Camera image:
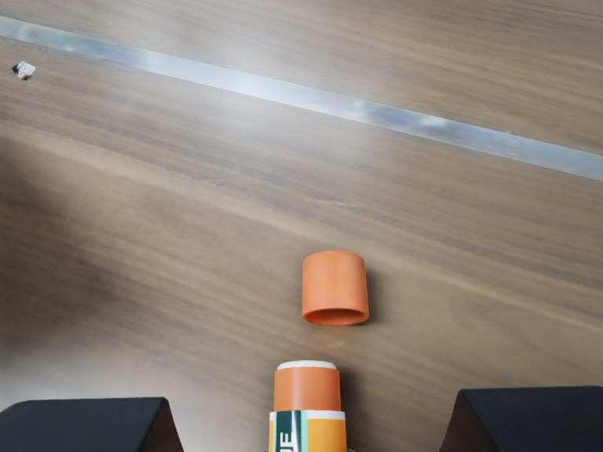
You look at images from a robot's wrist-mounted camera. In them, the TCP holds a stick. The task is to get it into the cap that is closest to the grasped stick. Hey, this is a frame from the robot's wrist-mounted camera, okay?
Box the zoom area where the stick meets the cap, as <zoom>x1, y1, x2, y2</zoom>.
<zoom>160, 202, 410, 452</zoom>
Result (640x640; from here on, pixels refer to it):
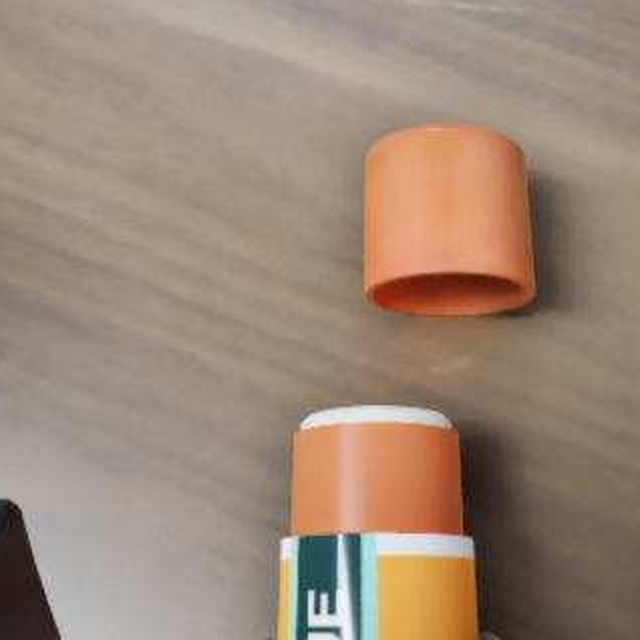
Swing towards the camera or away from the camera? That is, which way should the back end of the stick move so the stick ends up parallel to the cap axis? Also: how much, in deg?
away, 1°
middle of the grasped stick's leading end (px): (376, 418)
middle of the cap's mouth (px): (449, 296)
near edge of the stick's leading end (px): (373, 404)
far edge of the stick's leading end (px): (378, 431)
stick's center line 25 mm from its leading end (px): (377, 605)
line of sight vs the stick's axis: 80°
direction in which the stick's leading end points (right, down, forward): [0.00, -0.87, 0.49]
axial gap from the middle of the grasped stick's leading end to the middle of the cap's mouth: 18.8 mm
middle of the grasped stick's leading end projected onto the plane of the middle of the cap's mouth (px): (376, 296)
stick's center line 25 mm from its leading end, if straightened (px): (375, 605)
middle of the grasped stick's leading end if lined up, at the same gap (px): (453, 419)
